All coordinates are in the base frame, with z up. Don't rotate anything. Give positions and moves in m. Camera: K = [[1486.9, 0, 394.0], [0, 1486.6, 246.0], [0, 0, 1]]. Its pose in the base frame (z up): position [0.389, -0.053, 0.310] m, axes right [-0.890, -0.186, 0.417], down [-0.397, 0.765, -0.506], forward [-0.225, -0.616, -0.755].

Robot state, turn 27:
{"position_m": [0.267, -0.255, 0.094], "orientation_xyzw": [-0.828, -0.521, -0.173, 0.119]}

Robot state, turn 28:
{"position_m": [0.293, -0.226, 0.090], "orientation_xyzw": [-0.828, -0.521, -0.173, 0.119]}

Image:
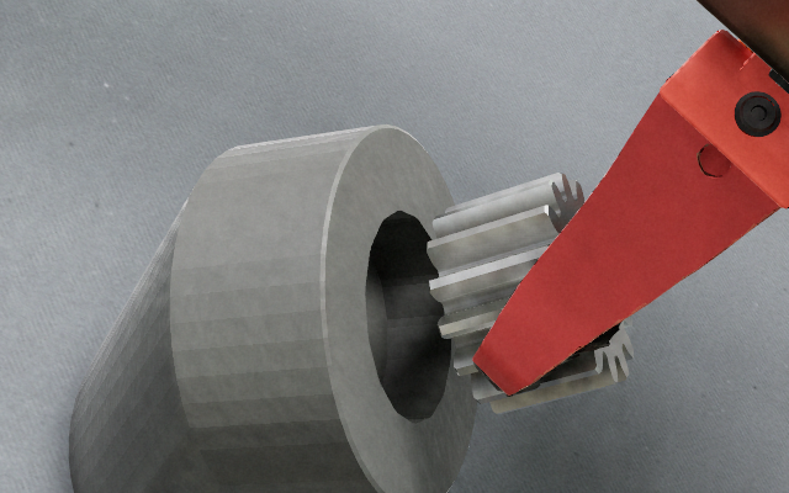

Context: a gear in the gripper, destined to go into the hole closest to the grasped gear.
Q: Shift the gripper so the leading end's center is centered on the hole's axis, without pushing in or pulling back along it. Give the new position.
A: [0.293, -0.226, 0.090]
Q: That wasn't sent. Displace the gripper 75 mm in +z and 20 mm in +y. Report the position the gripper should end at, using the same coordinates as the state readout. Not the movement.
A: [0.293, -0.206, 0.165]
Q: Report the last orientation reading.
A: [-0.828, -0.521, -0.173, 0.119]
